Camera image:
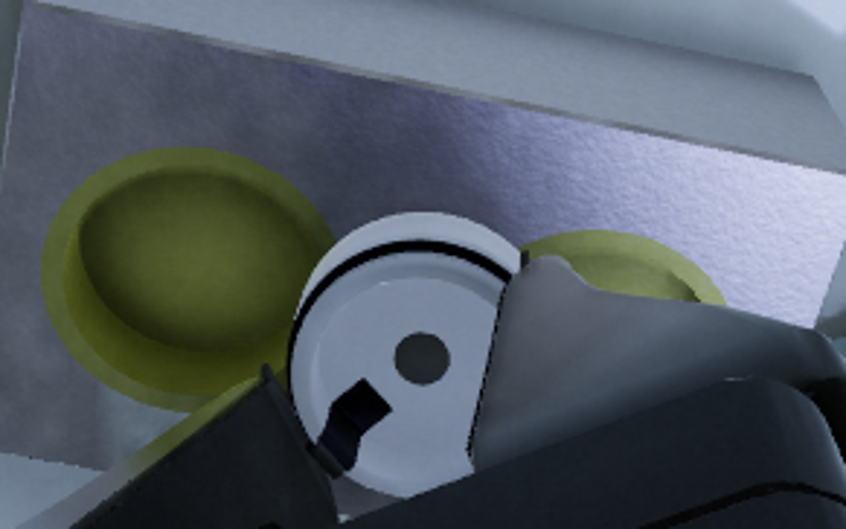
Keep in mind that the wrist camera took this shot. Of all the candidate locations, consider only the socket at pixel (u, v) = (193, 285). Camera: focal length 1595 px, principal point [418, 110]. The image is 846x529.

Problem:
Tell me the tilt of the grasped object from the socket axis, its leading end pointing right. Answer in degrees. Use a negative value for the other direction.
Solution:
4
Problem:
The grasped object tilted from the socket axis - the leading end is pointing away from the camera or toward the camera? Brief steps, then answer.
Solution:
If it were straight, the grasped object would be seen about 31° from end-on
It's seen about 21° from end-on
Its rear end leans 31 - 21 = 10° toward the camera, so its leading end points away from the camera
Answer: away
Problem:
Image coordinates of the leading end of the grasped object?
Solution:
[425, 334]
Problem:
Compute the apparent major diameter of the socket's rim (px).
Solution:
262 px
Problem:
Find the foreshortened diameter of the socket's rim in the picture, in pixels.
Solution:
225 px
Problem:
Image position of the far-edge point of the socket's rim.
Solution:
[181, 394]
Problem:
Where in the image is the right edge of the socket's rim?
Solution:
[322, 301]
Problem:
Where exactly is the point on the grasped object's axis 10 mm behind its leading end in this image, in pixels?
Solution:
[420, 370]
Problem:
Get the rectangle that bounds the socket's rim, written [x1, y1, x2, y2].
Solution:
[62, 167, 322, 395]
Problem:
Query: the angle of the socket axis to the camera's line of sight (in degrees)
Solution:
31°
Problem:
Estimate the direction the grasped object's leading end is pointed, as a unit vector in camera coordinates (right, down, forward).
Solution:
[0.05, -0.22, 0.97]
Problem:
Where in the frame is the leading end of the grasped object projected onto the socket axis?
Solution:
[186, 311]
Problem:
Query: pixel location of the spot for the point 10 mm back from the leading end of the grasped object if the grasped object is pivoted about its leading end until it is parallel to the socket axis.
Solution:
[424, 386]
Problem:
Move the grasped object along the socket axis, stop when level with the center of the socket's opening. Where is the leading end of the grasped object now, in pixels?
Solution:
[425, 307]
